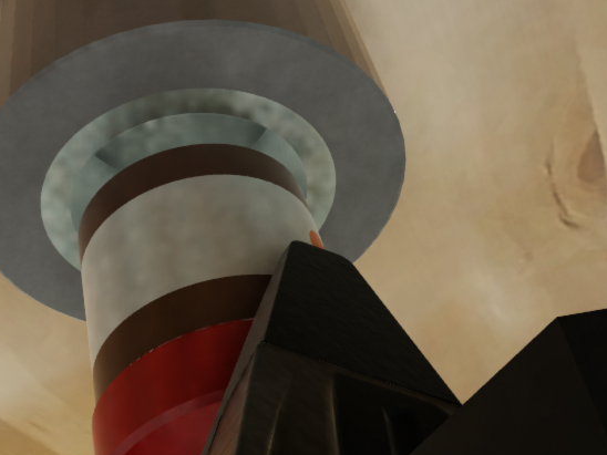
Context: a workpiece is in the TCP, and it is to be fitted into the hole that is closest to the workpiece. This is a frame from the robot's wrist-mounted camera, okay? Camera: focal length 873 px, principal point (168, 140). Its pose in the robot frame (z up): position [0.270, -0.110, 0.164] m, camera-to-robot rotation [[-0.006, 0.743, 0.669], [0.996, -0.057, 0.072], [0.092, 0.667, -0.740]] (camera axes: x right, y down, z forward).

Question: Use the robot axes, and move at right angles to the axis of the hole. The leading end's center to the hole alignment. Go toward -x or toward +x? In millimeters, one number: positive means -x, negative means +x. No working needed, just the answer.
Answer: -0.4
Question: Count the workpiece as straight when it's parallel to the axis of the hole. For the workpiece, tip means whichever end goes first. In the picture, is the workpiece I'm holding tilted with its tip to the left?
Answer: Yes
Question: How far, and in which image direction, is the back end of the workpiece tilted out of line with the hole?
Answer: 4° to the right
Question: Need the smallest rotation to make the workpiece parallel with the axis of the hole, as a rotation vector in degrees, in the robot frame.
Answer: [4, 1, 0]
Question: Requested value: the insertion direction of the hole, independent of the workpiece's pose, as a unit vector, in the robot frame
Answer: [0.00, 0.00, -1.00]
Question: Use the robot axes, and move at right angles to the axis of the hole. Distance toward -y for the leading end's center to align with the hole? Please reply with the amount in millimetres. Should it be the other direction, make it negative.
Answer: -0.3
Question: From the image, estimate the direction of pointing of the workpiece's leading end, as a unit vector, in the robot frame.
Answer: [0.02, -0.06, -1.00]
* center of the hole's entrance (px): (189, 203)
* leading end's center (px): (191, 223)
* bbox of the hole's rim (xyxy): [70, 112, 307, 279]
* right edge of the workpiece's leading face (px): (300, 201)
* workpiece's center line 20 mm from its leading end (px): (211, 305)
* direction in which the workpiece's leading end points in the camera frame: [-0.16, -0.65, 0.74]
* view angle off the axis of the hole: 47°
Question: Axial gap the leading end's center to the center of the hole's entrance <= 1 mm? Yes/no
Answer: no
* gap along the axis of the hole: 5.5 mm
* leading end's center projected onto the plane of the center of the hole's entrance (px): (188, 202)
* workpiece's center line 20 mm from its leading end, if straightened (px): (204, 306)
